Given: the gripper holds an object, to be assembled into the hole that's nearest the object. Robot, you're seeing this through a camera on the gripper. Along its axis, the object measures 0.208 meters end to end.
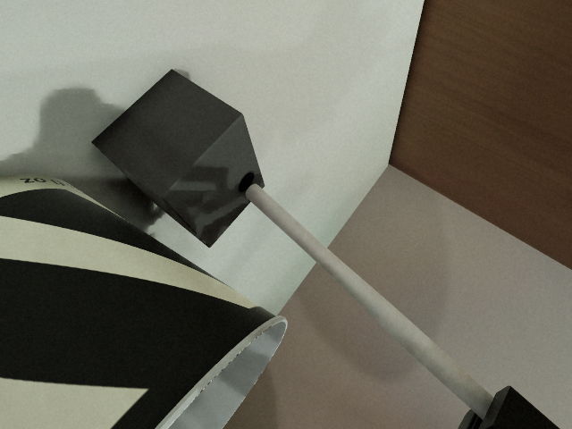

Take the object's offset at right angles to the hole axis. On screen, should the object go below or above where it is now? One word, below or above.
above

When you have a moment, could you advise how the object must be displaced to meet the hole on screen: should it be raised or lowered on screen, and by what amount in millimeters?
Raised, 2 mm

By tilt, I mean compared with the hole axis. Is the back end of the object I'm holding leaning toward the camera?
Yes.

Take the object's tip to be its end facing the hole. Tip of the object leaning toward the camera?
No

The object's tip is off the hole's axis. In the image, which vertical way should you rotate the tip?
Down

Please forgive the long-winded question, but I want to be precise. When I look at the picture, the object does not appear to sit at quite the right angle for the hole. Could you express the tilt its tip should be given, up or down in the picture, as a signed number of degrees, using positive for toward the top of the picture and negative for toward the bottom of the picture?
-6°
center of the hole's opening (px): (246, 182)
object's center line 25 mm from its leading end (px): (289, 225)
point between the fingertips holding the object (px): (516, 421)
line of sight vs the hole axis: 64 degrees
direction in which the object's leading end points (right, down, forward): [-0.67, -0.61, 0.42]
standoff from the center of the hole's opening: 5 mm
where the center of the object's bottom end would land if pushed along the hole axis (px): (243, 185)
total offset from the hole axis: 2 mm
